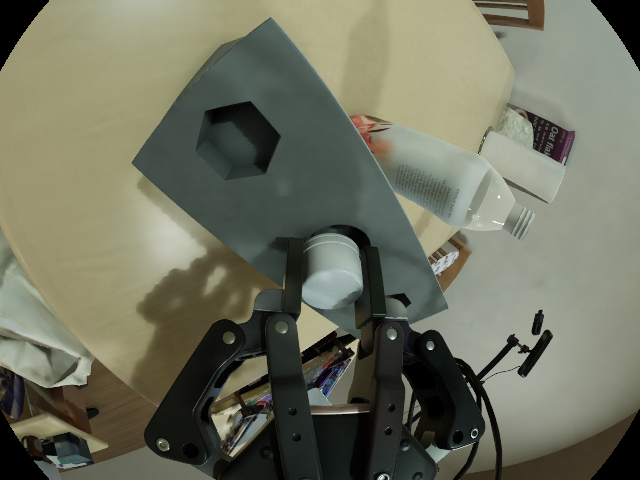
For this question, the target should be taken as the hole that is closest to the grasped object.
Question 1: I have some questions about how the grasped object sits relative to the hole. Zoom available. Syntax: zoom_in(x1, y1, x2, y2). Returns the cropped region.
zoom_in(210, 150, 390, 330)
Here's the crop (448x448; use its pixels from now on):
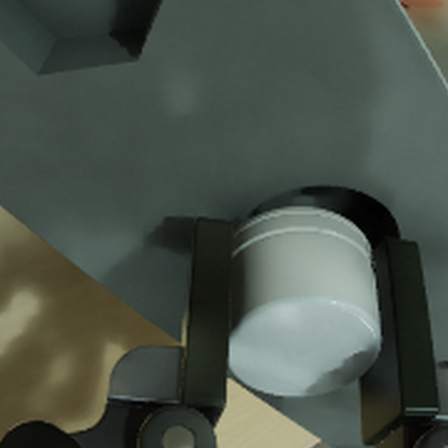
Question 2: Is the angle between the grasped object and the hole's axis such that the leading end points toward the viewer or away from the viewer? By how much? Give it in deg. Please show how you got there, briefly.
If it were straight, the grasped object would be seen about 47° from end-on
It's seen about 44° from end-on
Its rear end leans 47 - 44 = 3° toward the viewer, so its leading end points away from the viewer
Answer: away, 3°
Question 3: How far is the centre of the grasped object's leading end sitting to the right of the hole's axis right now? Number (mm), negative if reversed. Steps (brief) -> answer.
Leading end at (294, 267), hole at (316, 251)
Gap along the axis ≈ 3.4 mm
Pushed straight in, it lands at (293, 255)
Its miss has a component of 22.9 px to the left
Scale that way ≈ 4.69 px/mm
Offset = 22.9 / 4.69 = 4.9 mm
Answer: -4.9
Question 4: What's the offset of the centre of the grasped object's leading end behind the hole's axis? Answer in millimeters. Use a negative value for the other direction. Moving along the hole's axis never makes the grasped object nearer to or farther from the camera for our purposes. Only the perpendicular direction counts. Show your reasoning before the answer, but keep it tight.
Leading end at (294, 267), hole at (316, 251)
Gap along the axis ≈ 3.4 mm
Pushed straight in, it lands at (293, 255)
Its miss has a component of 1.7 px away from the viewer
Scale that way ≈ 3.24 px/mm
Offset = 1.7 / 3.24 = 0.5 mm
Answer: 0.5
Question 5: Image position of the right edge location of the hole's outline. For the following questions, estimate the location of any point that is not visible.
(400, 241)
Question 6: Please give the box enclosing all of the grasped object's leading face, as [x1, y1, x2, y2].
[216, 205, 371, 318]
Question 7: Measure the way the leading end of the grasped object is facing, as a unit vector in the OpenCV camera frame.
[-0.04, -0.64, 0.77]
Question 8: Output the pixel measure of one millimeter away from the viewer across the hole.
3.2
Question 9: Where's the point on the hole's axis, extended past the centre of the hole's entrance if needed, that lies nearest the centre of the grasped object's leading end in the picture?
(317, 262)
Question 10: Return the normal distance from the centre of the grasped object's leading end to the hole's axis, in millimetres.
4.9 mm
